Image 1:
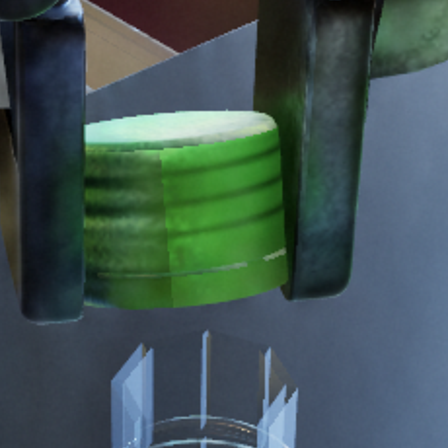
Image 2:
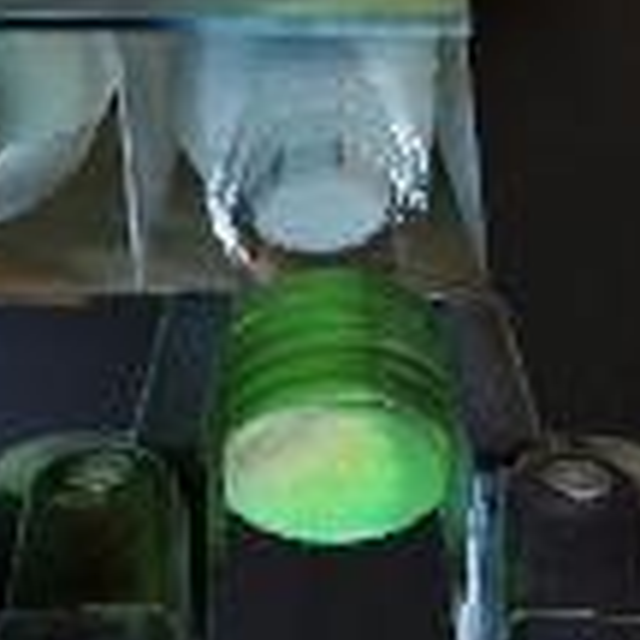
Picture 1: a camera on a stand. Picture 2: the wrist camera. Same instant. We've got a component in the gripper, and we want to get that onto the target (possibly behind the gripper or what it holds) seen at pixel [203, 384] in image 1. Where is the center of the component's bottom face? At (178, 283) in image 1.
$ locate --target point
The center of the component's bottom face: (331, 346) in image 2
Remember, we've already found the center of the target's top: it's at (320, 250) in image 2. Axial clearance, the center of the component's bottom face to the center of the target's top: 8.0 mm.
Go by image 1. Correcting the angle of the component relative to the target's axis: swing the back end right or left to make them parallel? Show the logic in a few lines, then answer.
Leading end at (178, 283)
10 mm back along its center line: (171, 195)
If it were straight, that would be at (179, 208)
The difference has a component of 8.8 px left
At about 9.12 px/mm, that's 8.8 / 9.12 = 1.0 mm
Its back end leans asin(1.0 / 10) = 6° that way, so its leading end points right
Final answer: Right

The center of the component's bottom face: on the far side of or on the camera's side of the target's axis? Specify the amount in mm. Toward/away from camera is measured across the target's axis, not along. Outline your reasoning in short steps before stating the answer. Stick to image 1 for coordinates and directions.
Image 1: leading end at (178, 283), target at (203, 384)
Image 2: leading end at (331, 346), target at (320, 250)
Let g be the gap along the axis, d the offset away from image 1's camera, and s the offset to the right in image 1
s ≈ -3.0 mm
In image 1 it looks 11.1 mm out along the axis: 0.79 g + 0.61 d = 11.1
In image 2 it looks 10.7 mm out along the axis: 0.37 g + 0.9 d - 0.24 s = 10.7
Solving: g = 8.0 mm, d = 7.8 mm
Final answer: 7.8 mm to the far side

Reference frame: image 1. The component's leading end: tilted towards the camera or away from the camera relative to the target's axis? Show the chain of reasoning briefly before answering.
If it were straight, the component would be seen about 55° from end-on
It's seen about 79° from end-on
Its back end leans 79 - 55 = 24° away from the camera, so its leading end points towards the camera
Final answer: Towards
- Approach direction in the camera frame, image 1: [0.01, 0.77, 0.64]
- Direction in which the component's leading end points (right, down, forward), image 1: [0.09, 0.96, 0.28]
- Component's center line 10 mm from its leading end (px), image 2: (333, 419)
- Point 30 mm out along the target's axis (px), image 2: (324, 368)
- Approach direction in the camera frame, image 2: [-0.02, -0.35, 0.94]
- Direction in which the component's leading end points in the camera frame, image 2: [-0.03, -0.71, 0.71]
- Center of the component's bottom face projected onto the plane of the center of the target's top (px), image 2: (330, 316)
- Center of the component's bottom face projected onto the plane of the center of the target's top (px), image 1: (178, 341)
